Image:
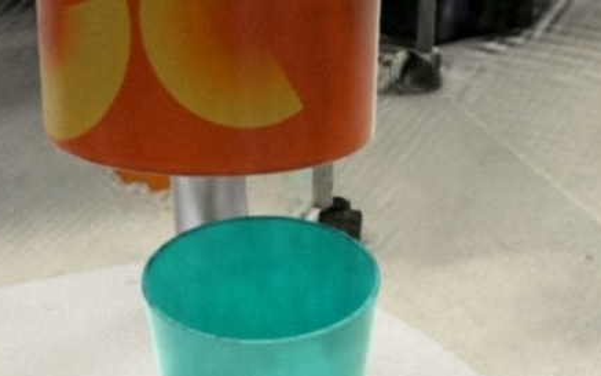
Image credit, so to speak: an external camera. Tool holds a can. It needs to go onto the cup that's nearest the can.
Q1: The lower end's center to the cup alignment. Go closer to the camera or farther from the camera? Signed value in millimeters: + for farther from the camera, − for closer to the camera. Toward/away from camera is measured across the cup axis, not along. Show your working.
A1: Lower end at (211, 131), cup at (261, 273)
Gap along the axis ≈ 26.6 mm
Pushed straight on, it lands at (216, 245)
Its miss has a component of 28.9 px farther from the camera
Scale that way ≈ 2.51 px/mm
Offset = 28.9 / 2.51 = 11.5 mm
Answer: -11.5

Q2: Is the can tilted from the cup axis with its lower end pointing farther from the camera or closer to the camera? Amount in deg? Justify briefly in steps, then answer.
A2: If it were straight, the can would be seen about 65° from end-on
It's seen about 75° from end-on
Its top leans 75 - 65 = 10° farther from the camera, so its lower end points closer to the camera
Answer: closer, 10°

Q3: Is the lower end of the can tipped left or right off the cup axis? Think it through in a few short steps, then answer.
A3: Lower end at (211, 131)
20 mm back along its center line: (210, 30)
If it were straight, that would be at (206, 35)
The difference has a component of 3.6 px right
At about 5.23 px/mm, that's 3.6 / 5.23 = 0.7 mm
Its top leans asin(0.7 / 20) = 2° that way, so its lower end points left
Answer: left

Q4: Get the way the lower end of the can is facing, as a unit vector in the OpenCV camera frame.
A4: [-0.02, 0.93, 0.37]

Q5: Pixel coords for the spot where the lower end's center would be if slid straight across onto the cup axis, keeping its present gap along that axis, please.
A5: (258, 155)
